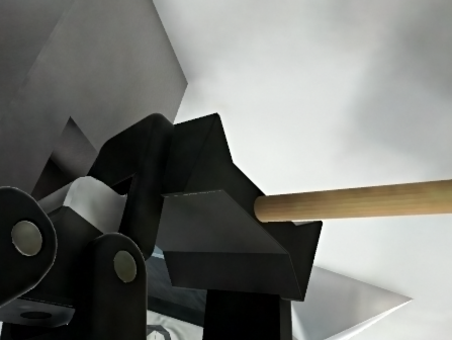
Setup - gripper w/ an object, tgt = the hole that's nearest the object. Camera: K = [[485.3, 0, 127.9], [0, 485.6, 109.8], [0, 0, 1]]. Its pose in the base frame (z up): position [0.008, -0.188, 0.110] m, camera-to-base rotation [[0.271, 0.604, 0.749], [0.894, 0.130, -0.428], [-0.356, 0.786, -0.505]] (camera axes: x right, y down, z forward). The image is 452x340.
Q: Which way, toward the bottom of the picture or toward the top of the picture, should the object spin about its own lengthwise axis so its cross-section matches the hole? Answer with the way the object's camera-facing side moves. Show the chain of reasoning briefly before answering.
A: Across its leading end, its midline runs from (123, 248) to (152, 187)
Matched to the hole, that would run from (125, 250) to (149, 185)
So it's rolled about 6° toward the top of the picture
Final answer: down
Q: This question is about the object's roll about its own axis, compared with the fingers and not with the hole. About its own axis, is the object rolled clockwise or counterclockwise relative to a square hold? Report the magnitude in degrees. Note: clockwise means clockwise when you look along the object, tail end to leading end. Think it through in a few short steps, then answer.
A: Across its leading end, its midline runs from (123, 248) to (152, 187)
Square in the fingers, that would run from (123, 249) to (152, 187)
So it's rolled about 1° clockwise
Final answer: clockwise, 1°
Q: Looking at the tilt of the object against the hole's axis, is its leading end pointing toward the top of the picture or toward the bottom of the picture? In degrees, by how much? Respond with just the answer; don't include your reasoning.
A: down, 10°
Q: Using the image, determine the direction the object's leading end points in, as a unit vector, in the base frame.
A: [0.54, -0.84, -0.01]
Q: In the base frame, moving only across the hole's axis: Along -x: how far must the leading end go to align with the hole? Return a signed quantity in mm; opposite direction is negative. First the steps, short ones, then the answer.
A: Move toward the bottom of the picture ≈ -2.6 mm, along [0.38, 0.03, 0.92]
Move to the far side ≈ -5.8 mm, along [0.92, 0.08, -0.38]
x: -2.6 × 0.38 + -5.8 × 0.92 = -6.3 mm
Final answer: 6.3
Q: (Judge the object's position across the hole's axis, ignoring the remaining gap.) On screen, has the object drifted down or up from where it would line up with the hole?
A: Down
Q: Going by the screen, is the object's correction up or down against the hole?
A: The correction is up on the screen.
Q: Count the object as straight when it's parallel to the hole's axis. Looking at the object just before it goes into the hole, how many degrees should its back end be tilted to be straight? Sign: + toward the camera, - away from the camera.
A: -26°
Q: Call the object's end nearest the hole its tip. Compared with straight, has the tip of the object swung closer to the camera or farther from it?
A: farther
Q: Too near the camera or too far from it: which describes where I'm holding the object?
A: Too far from it.
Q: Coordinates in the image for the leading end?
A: (138, 217)
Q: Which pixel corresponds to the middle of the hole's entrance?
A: (88, 197)
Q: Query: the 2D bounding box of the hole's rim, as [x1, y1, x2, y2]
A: [28, 116, 131, 268]
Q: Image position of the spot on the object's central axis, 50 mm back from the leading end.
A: (286, 207)
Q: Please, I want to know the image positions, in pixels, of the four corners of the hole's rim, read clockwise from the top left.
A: (70, 116), (131, 196), (103, 268), (28, 199)
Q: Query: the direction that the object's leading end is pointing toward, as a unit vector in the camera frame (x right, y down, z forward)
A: [-0.60, 0.21, 0.77]
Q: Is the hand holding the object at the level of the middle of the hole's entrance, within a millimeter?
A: no
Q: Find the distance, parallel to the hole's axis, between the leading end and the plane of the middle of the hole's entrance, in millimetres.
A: 14.3 mm
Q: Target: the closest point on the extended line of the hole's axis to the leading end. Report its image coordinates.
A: (130, 206)
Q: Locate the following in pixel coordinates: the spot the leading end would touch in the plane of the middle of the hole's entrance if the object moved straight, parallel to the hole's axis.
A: (96, 208)
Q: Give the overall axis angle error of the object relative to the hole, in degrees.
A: 28°
